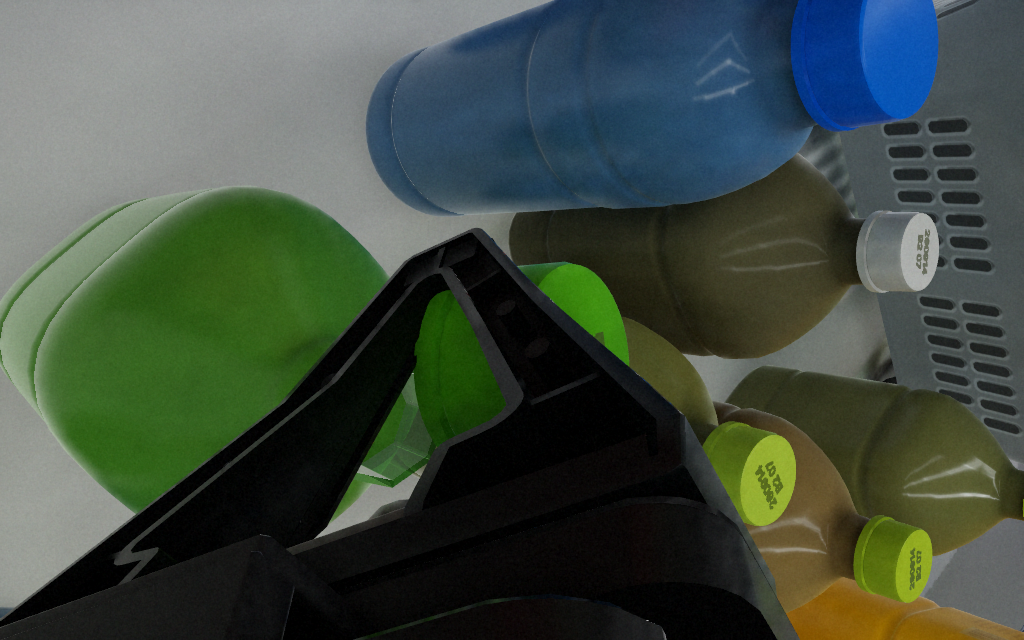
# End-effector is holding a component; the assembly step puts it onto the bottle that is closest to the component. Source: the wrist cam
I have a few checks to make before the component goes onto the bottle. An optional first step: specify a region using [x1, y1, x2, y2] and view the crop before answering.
[140, 80, 660, 600]
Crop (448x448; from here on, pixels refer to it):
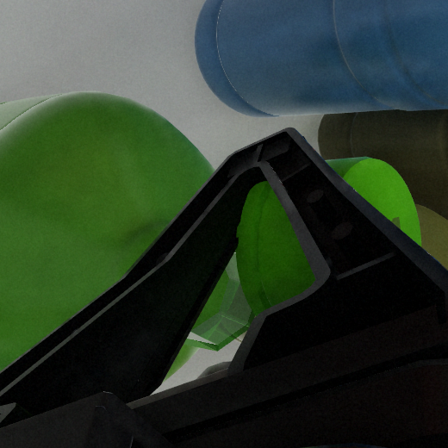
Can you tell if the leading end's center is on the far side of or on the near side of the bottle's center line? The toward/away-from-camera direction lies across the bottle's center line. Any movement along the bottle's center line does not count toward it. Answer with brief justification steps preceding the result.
Leading end at (297, 248), bottle at (215, 295)
Gap along the axis ≈ 34.4 mm
Pushed straight on, it lands at (209, 229)
Its miss has a component of 25.4 px to the near side
Scale that way ≈ 3.91 px/mm
Offset = 25.4 / 3.91 = 6.5 mm
=> near side
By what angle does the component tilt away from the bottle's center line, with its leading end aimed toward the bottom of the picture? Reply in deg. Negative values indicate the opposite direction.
12
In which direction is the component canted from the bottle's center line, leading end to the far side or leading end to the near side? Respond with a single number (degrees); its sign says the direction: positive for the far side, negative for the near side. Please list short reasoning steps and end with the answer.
Leading end at (297, 248)
10 mm back along its center line: (342, 247)
If it were straight, that would be at (331, 255)
The difference has a component of 10.1 px to the far side
At about 4.5 px/mm, that's 10.1 / 4.5 = 2.2 mm
Its rear end leans asin(2.2 / 10) = 13° that way, so its leading end points to the near side
=> -13
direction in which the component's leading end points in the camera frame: [-0.80, 0.06, 0.60]
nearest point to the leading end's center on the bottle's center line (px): (303, 328)
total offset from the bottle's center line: 15.3 mm
